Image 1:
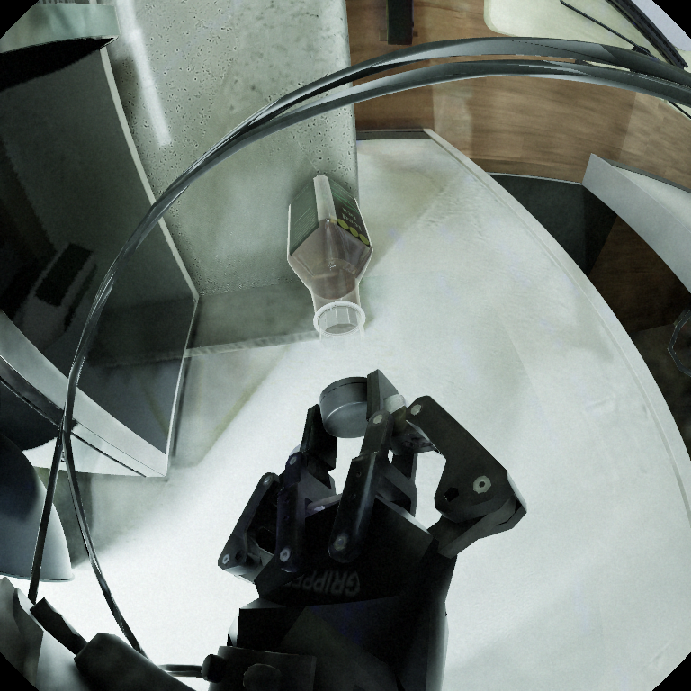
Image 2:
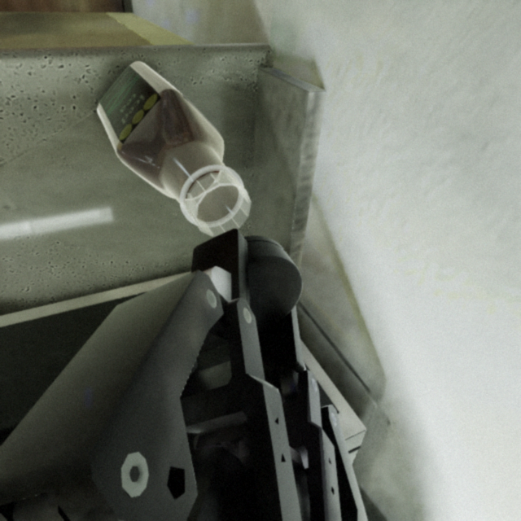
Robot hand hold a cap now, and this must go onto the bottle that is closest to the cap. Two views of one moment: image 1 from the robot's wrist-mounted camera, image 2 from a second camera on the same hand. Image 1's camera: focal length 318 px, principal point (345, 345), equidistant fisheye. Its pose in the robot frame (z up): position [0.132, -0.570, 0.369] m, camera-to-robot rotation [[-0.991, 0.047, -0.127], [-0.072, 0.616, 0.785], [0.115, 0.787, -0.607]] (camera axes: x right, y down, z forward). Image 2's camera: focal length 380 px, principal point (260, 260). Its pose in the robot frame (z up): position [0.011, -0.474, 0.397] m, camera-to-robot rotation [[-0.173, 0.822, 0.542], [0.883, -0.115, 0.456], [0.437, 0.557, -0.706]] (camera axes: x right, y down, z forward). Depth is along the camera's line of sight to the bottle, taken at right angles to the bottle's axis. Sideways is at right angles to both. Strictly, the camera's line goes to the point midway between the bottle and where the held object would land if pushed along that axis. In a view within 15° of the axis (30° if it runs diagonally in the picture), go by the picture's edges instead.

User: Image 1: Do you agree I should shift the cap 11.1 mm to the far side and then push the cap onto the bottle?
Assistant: Not yet. Tilt the cap's rear end 4° left and 6° to the far side, pivoting on its leading end. Then make that move, and guide it straight on.
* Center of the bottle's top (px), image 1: (341, 337)
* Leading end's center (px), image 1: (350, 397)
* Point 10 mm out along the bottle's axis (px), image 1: (343, 348)
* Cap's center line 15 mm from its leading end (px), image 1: (355, 418)
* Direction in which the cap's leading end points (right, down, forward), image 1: [-0.17, -0.71, 0.69]
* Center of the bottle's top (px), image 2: (223, 210)
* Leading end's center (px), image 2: (245, 273)
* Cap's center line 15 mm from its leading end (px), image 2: (257, 293)
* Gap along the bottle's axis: 54.5 mm
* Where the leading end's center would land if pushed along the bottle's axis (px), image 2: (204, 214)
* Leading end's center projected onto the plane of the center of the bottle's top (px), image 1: (340, 327)
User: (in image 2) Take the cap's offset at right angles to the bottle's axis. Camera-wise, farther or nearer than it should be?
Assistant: Nearer
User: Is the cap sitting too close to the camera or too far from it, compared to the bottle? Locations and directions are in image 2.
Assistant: Too close
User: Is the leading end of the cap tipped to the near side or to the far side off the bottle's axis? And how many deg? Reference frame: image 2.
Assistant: Far side, 6°
